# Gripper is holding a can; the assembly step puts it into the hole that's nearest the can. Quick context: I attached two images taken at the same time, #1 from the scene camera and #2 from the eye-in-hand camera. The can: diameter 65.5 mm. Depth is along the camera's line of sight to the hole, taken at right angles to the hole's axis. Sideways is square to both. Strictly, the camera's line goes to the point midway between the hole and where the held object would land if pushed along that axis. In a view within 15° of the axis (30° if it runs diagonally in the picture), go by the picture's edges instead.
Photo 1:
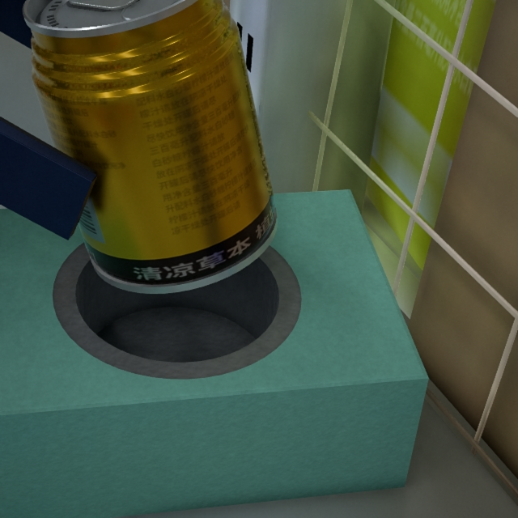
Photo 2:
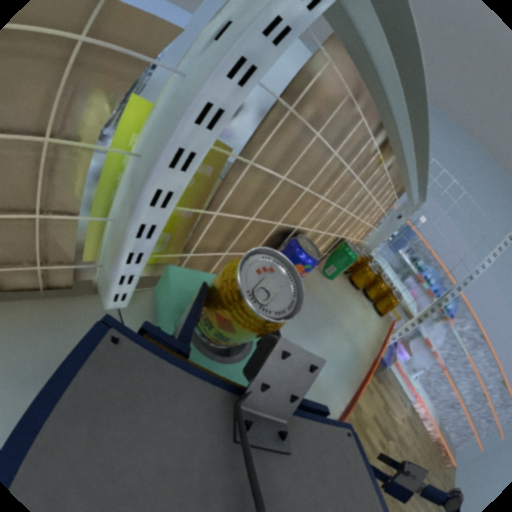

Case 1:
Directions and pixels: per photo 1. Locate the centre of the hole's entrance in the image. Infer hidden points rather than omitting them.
(178, 291)
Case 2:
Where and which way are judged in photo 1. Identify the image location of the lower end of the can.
(184, 236)
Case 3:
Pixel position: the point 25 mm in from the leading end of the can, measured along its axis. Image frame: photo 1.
(167, 174)
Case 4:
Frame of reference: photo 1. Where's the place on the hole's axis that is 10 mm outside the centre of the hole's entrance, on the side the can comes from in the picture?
(178, 269)
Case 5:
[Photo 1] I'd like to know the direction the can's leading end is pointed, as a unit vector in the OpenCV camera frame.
[0.19, 0.81, 0.55]
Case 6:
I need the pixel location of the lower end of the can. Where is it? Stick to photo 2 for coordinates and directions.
(221, 316)
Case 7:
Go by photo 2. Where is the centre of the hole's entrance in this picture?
(221, 327)
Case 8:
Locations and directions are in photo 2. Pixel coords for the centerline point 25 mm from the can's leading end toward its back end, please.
(232, 309)
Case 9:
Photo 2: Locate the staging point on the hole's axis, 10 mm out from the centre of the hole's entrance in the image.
(225, 322)
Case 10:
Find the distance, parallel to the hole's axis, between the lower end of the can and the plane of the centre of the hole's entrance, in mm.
16.9 mm
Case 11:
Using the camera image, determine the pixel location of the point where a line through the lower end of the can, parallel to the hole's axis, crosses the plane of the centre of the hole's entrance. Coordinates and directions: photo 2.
(213, 324)
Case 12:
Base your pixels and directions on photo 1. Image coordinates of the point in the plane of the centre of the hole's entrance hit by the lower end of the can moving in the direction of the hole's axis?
(182, 274)
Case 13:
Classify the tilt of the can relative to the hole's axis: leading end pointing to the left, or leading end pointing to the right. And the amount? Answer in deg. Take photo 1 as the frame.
15° right
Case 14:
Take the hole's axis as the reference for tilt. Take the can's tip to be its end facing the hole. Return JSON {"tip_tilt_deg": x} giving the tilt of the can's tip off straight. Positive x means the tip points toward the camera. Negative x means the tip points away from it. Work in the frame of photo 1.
{"tip_tilt_deg": 5}
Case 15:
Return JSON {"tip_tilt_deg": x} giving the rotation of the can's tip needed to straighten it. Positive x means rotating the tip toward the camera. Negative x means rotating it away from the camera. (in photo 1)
{"tip_tilt_deg": -5}
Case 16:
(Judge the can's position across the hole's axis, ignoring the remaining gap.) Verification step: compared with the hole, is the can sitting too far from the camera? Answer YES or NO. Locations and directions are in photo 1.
YES
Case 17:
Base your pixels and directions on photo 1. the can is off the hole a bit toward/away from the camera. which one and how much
away, 9.2 mm
